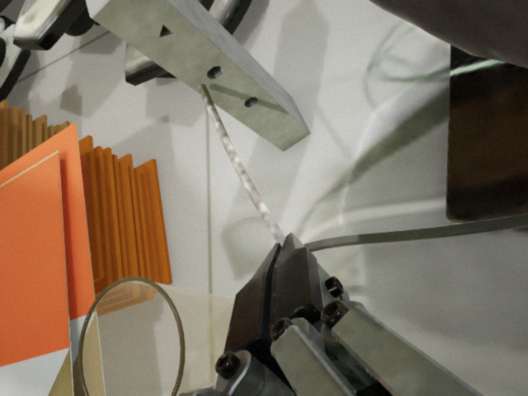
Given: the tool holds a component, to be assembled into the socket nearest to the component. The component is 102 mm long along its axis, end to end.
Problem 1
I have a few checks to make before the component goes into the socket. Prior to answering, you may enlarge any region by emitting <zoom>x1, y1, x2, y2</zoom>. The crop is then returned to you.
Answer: <zoom>150, 40, 260, 150</zoom>
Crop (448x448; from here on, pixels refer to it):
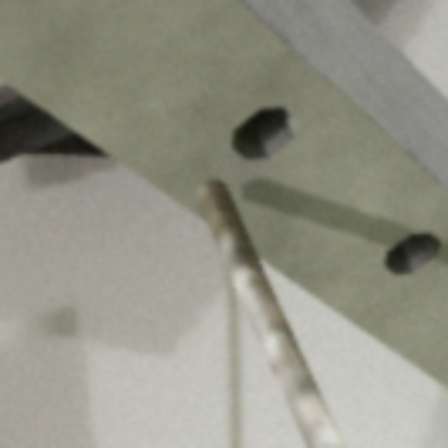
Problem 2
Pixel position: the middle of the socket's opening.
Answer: (264, 134)
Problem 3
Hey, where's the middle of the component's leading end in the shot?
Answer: (210, 190)
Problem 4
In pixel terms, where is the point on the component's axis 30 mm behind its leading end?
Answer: (312, 376)
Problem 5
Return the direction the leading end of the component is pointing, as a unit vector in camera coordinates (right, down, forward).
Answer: [-0.43, -0.79, 0.44]
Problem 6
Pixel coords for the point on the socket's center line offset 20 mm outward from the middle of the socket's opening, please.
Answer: (320, 262)
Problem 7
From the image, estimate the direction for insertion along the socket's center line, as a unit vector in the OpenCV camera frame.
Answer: [-0.36, -0.84, 0.41]
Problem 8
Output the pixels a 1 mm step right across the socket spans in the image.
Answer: 8.7
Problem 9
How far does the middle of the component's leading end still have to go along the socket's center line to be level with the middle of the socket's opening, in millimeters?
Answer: 3.0 mm
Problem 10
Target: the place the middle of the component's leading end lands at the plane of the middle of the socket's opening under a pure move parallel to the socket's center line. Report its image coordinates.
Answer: (202, 172)
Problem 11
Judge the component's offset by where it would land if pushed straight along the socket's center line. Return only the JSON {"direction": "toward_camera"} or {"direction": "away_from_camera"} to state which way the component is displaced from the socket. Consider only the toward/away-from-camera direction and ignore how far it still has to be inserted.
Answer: {"direction": "away_from_camera"}
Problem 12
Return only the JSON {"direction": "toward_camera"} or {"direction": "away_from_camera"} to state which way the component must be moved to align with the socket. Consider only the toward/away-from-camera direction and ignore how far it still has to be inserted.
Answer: {"direction": "toward_camera"}
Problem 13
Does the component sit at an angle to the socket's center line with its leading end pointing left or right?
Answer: left
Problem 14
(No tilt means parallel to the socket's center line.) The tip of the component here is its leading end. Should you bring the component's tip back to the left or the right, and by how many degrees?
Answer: The right, 5°
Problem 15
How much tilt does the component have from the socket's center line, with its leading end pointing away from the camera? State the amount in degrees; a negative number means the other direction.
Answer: 2
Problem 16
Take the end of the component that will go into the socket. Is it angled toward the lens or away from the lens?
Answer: Away from the lens
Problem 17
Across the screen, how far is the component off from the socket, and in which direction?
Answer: 8.3 mm to the left
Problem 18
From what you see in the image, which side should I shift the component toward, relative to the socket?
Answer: The right
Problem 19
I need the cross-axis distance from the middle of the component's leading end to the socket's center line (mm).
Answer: 8.5 mm
